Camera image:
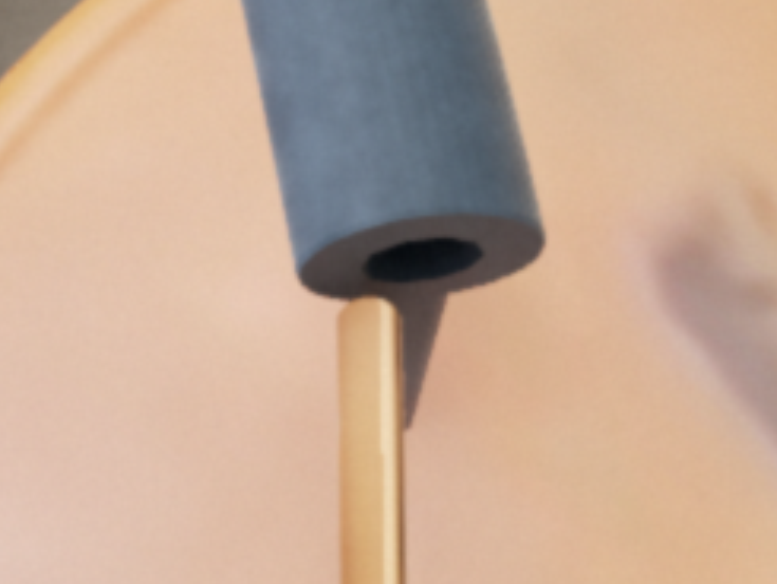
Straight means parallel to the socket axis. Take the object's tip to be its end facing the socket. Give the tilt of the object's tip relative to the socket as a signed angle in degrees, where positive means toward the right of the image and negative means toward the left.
+8°
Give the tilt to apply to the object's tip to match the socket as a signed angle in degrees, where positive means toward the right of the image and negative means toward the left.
-8°
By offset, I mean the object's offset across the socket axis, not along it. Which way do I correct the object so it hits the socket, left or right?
right
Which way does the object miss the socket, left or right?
left
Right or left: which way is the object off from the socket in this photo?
It's off to the left.
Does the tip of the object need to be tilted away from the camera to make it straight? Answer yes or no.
no
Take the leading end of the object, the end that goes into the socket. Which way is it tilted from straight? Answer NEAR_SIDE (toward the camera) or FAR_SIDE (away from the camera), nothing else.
FAR_SIDE
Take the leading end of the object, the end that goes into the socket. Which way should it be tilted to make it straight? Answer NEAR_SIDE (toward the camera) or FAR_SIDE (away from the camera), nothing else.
NEAR_SIDE
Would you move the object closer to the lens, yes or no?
Yes
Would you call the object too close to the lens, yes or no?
No
